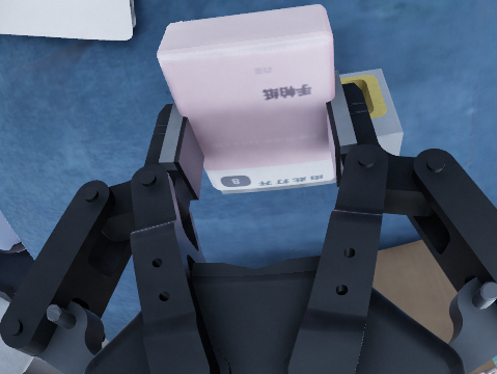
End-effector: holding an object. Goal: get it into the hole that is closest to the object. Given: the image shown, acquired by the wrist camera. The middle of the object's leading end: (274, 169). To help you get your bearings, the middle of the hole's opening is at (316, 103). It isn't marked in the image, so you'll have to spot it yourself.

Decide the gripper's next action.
Swing the object's tail end 5.1° towards the camera, pivoting on its leading end. Shift the object 23.9 mm right and 34.9 mm away from the camera. Then guide it straight in.
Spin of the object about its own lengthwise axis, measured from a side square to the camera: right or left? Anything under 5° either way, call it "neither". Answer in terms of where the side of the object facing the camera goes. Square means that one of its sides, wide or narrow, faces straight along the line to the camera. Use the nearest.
left
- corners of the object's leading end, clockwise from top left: (219, 155), (329, 144), (336, 181), (216, 192)
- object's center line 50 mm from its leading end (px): (254, 85)
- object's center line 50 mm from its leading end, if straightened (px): (254, 94)
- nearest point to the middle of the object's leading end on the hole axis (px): (315, 101)
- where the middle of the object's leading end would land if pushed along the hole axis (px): (275, 170)
